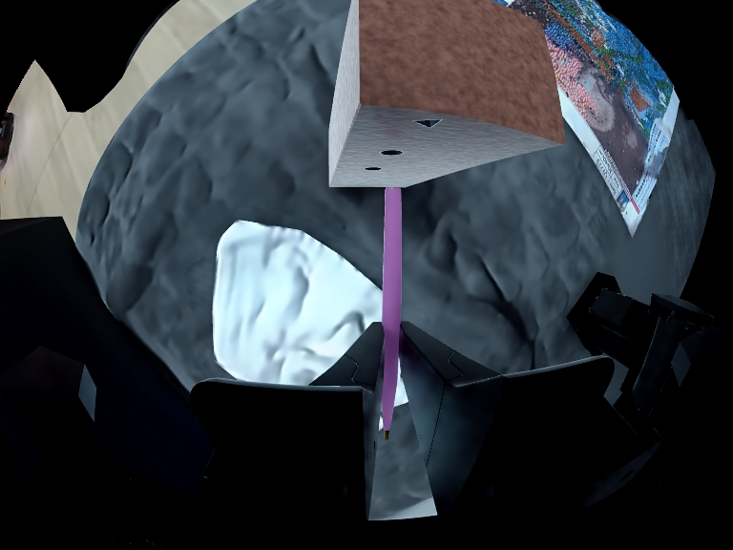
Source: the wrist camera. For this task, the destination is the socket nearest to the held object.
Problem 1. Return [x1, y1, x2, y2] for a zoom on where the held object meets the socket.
[300, 130, 470, 300]
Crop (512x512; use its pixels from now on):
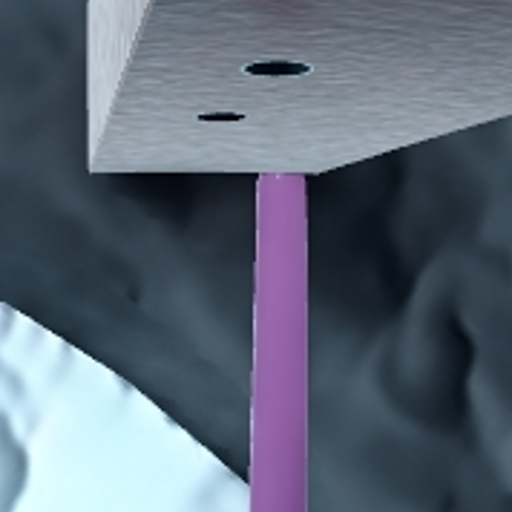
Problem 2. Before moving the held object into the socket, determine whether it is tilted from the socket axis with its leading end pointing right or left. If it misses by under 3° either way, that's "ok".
ok
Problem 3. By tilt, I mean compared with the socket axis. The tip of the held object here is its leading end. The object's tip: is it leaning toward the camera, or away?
toward
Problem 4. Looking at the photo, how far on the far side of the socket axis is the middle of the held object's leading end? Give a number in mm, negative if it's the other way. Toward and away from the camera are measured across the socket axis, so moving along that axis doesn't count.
+3
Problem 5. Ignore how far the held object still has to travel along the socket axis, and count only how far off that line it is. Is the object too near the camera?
No
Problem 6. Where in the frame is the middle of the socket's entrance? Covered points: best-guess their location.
(277, 69)
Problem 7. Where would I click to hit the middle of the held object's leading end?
(281, 173)
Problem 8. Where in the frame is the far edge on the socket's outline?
(277, 76)
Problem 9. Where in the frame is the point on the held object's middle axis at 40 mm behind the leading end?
(277, 509)
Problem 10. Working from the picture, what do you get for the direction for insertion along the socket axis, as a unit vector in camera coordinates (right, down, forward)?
[-0.01, -0.98, -0.21]
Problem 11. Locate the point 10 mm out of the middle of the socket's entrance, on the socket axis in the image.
(278, 158)
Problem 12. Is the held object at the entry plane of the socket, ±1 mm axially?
No
